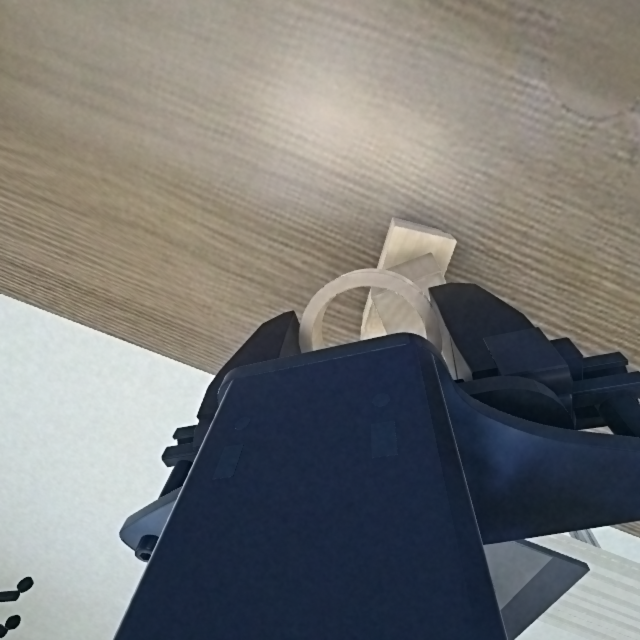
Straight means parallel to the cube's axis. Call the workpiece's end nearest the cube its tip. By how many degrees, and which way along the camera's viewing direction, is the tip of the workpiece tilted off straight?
12.3° away from the camera

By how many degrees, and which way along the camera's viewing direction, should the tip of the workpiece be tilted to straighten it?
12.3° toward the camera

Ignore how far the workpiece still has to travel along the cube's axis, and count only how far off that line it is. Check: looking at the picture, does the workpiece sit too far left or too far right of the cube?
Too far left

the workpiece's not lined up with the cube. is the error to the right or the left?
to the left

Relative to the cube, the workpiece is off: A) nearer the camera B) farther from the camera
A
